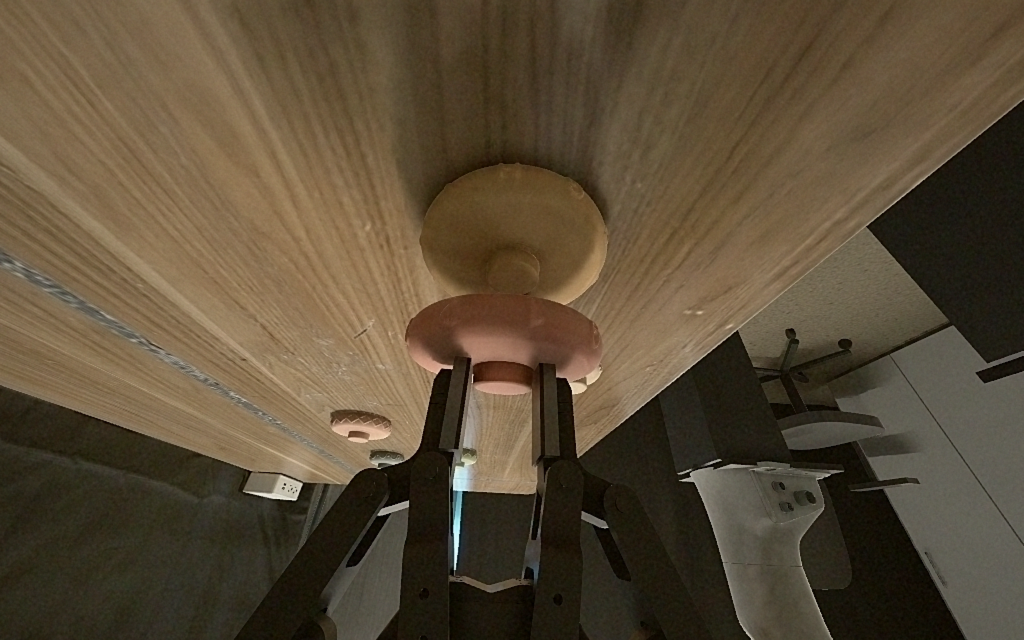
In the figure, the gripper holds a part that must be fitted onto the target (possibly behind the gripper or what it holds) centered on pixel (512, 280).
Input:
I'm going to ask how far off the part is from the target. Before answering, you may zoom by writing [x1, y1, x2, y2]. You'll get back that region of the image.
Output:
[420, 180, 680, 440]
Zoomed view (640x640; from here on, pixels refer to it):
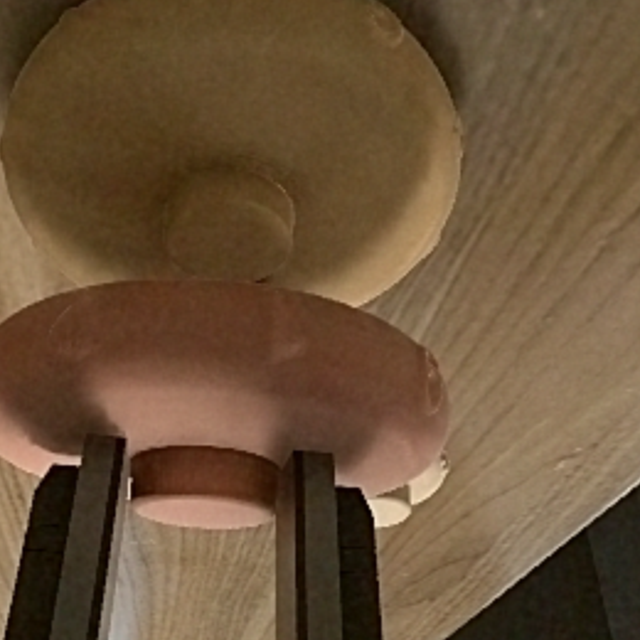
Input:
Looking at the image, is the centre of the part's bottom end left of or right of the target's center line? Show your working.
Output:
Leading end at (211,375), target at (227,248)
Gap along the axis ≈ 25.1 mm
Pushed straight on, it lands at (217,272)
Its miss has a component of 9.4 px left
Scale that way ≈ 4.94 px/mm
Offset = 9.4 / 4.94 = 1.9 mm
Answer: Left
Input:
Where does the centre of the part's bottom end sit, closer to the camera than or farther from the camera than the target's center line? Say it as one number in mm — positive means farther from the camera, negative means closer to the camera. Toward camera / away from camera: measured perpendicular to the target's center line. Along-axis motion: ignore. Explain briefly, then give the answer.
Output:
Leading end at (211,375), target at (227,248)
Gap along the axis ≈ 25.1 mm
Pushed straight on, it lands at (217,272)
Its miss has a component of 24.8 px farther from the camera
Scale that way ≈ 3.24 px/mm
Offset = 24.8 / 3.24 = 7.7 mm
Answer: +7.7
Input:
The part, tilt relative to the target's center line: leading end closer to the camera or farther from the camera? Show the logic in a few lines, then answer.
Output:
Leading end at (211,375)
20 mm back along its center line: (204,479)
If it were straight, that would be at (206,471)
The difference has a component of 9.2 px farther from the camera
At about 2.47 px/mm, that's 9.2 / 2.47 = 3.7 mm
Its rear end leans asin(3.7 / 20) = 11° that way, so its leading end points closer to the camera
Answer: Closer
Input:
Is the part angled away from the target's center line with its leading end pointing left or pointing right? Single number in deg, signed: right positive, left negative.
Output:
+1
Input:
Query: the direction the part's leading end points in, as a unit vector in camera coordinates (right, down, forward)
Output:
[0.05, -0.91, 0.41]
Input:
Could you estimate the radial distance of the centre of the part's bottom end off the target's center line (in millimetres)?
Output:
7.9 mm
